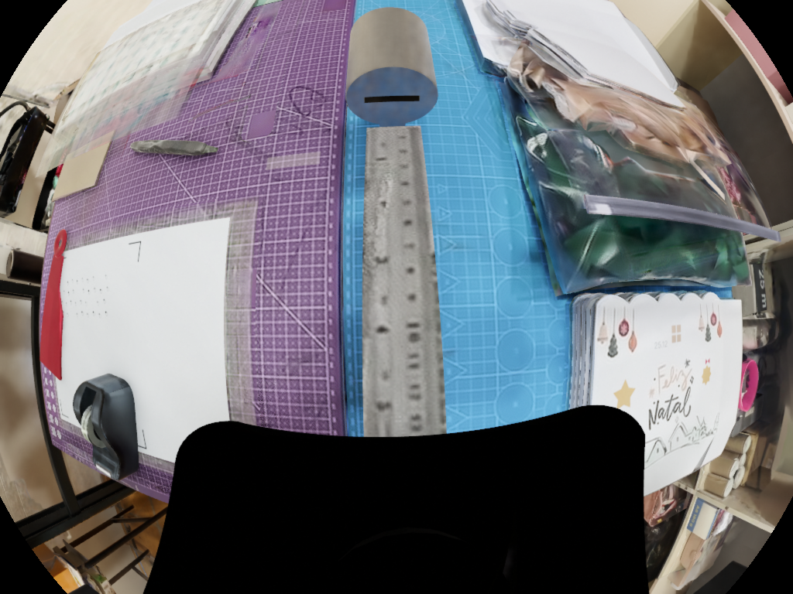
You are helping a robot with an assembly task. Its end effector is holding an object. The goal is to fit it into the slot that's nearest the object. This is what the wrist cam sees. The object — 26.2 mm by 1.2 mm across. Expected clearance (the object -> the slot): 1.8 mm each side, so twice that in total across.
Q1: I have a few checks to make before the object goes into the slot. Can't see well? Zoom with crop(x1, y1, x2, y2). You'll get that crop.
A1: crop(280, 50, 530, 300)
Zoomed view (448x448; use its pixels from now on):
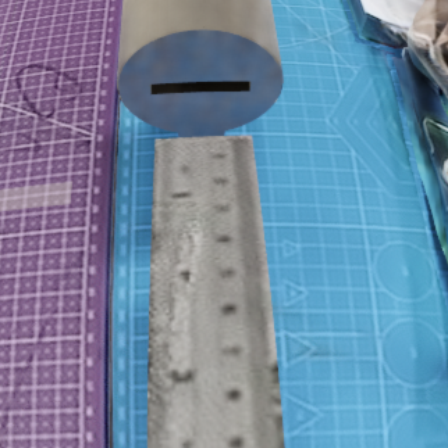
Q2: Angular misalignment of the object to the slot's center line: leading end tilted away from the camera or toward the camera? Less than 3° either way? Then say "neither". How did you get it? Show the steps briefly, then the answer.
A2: If it were straight, the object would be seen about 52° from end-on
It's seen about 39° from end-on
Its rear end leans 52 - 39 = 13° toward the camera, so its leading end points away from the camera
Answer: away
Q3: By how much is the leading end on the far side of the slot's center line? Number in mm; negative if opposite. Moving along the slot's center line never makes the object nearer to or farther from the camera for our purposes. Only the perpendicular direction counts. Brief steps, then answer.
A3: Leading end at [203, 138], slot at [200, 87]
Gap along the axis ≈ 23.8 mm
Pushed straight in, it lands at [200, 78]
Its miss has a component of 8.9 px toward the camera
Scale that way ≈ 2.16 px/mm
Offset = 8.9 / 2.16 = 4.1 mm
Answer: -4.1
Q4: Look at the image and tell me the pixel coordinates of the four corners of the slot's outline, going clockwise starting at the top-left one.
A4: [149, 84], [250, 81], [249, 91], [151, 94]
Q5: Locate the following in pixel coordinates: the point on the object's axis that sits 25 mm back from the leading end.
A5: [206, 200]
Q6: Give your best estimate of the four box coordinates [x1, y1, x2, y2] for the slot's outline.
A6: [149, 81, 250, 94]
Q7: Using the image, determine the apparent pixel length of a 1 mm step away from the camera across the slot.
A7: 2.1
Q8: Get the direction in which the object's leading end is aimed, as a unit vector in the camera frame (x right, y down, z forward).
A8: [-0.03, -0.95, 0.32]
